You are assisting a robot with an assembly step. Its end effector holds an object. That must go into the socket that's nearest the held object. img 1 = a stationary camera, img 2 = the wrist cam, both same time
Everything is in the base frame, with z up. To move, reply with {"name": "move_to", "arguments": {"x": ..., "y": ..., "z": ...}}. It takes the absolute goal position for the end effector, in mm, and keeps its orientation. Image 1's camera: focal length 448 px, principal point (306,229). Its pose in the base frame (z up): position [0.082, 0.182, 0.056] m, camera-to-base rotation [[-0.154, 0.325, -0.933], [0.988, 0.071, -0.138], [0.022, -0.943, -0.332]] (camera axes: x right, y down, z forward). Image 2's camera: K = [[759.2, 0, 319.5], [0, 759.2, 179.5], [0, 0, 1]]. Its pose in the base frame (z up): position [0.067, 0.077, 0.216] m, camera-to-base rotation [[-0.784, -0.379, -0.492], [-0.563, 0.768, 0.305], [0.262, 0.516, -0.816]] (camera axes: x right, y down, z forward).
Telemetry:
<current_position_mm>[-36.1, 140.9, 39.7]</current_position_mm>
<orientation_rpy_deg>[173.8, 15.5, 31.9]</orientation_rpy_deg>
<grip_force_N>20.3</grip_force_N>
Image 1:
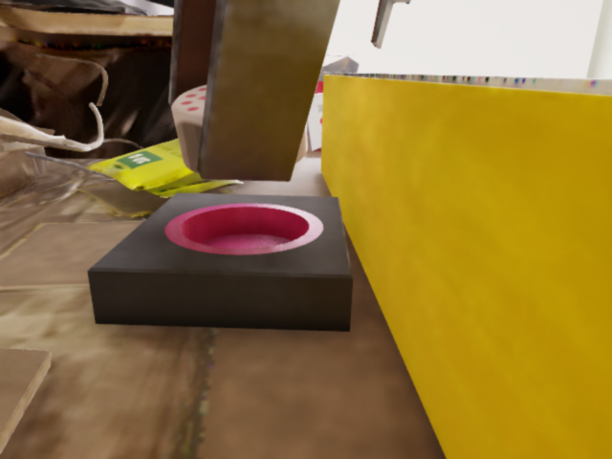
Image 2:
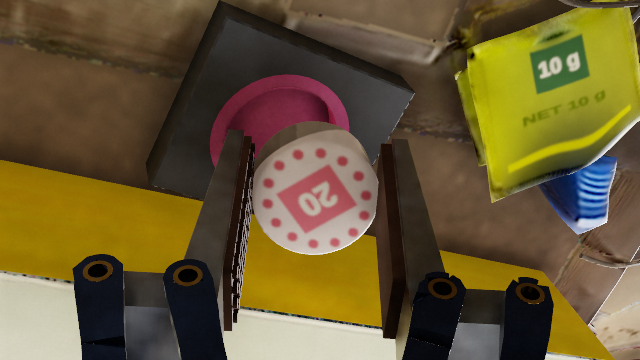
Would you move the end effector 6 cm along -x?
{"name": "move_to", "arguments": {"x": -96.1, "y": 140.9, "z": 39.7}}

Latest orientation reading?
[173.8, 15.5, 31.9]
